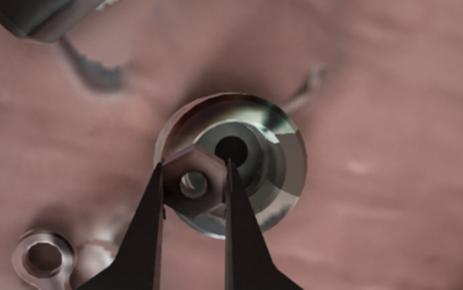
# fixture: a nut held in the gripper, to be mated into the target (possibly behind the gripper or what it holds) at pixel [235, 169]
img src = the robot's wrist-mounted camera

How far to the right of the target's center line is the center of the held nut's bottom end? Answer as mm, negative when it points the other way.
-11.0
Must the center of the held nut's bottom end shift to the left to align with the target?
no
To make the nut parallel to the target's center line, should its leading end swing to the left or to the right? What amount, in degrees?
5° left
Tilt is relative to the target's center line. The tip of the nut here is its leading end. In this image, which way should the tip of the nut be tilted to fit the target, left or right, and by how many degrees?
Left, 5 degrees
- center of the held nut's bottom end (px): (193, 175)
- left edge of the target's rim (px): (185, 170)
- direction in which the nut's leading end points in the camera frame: [0.02, -0.16, 0.99]
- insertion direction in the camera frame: [-0.07, -0.17, 0.98]
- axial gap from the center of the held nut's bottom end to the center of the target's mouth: 5.4 mm
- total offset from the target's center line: 11.0 mm
